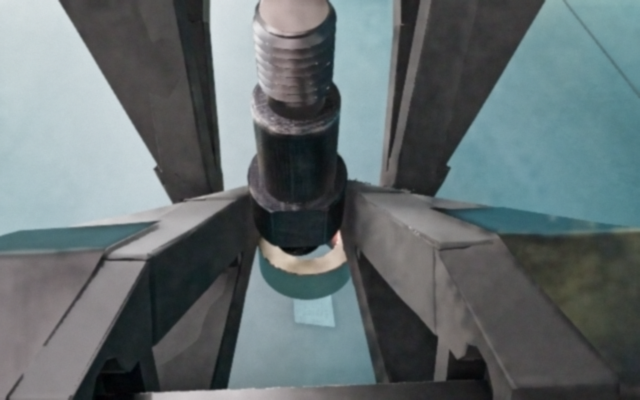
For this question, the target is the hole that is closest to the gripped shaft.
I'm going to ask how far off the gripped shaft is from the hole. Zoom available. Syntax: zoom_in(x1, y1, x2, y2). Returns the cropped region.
zoom_in(150, 70, 480, 400)
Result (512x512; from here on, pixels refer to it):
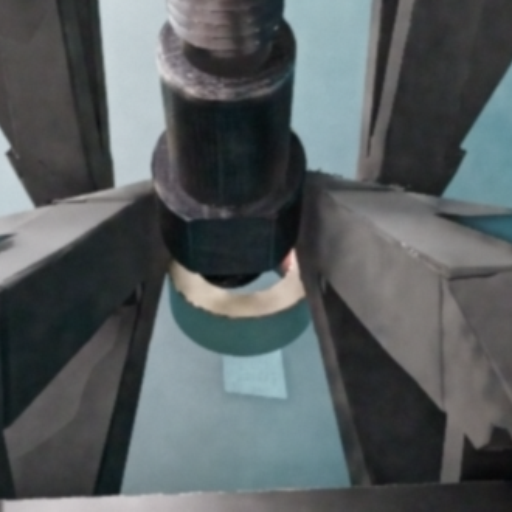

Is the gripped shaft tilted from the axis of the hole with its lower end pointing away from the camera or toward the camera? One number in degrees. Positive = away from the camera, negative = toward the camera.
+14

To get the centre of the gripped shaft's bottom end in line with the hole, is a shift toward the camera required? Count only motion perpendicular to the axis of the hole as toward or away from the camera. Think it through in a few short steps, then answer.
Lower end at (229, 258), hole at (243, 256)
Gap along the axis ≈ 4.3 mm
Pushed straight in, it lands at (229, 276)
Its miss has a component of 20.0 px toward the camera
Scale that way ≈ 4.72 px/mm
Offset = 20.0 / 4.72 = 4.2 mm
So: no

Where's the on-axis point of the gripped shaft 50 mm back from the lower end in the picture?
(224, 33)

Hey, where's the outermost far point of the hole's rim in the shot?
(243, 222)

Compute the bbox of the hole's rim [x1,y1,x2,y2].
[196, 222, 291, 293]

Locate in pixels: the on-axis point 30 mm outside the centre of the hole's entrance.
(246, 110)

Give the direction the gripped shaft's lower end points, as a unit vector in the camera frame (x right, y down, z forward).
[-0.02, 0.53, 0.85]

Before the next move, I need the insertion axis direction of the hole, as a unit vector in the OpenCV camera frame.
[-0.03, 0.71, 0.70]
